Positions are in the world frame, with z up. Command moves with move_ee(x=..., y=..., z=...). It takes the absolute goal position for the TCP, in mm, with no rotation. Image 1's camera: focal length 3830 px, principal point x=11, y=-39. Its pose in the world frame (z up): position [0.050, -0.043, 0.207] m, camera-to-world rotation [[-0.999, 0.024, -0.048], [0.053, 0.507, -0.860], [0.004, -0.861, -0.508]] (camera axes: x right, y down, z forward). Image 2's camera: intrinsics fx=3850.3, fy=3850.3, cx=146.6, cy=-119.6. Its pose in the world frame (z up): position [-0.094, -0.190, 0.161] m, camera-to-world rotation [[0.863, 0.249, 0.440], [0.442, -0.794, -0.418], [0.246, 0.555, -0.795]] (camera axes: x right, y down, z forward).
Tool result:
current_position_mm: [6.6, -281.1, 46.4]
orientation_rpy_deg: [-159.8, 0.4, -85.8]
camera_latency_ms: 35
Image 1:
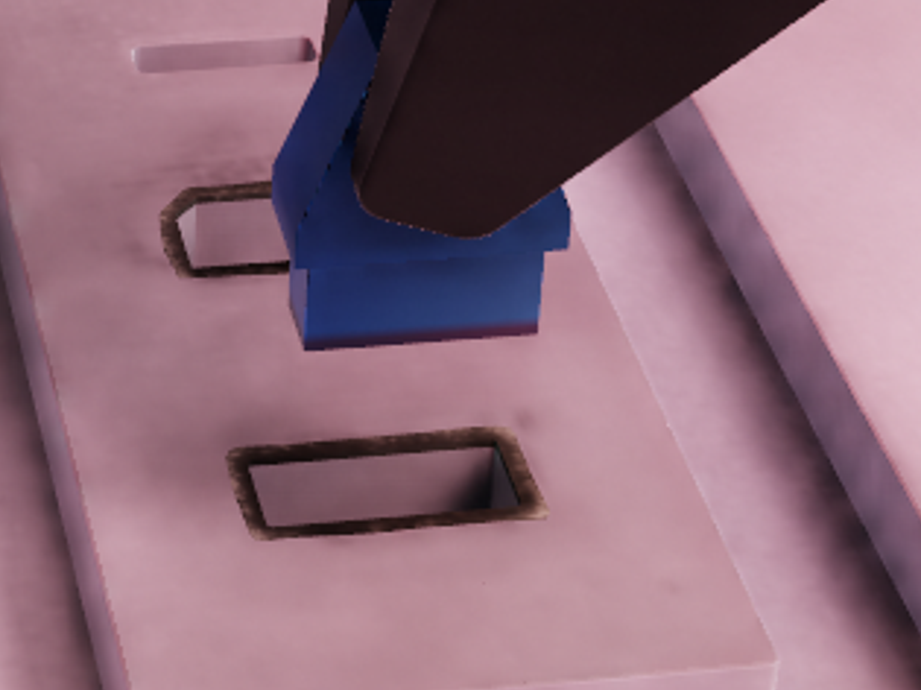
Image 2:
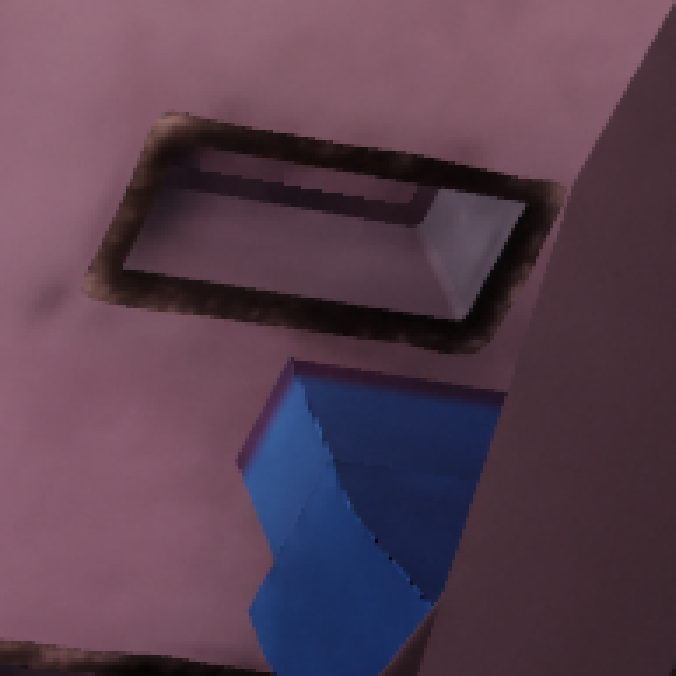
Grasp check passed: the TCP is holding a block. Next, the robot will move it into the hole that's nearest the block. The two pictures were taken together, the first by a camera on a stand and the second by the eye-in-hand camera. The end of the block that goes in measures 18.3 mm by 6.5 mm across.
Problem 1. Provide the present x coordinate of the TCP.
6.6
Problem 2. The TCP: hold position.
move_ee(x=6.6, y=-281.1, z=46.4)
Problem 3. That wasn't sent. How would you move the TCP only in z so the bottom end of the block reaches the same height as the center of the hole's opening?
move_ee(x=6.6, y=-281.1, z=29.0)
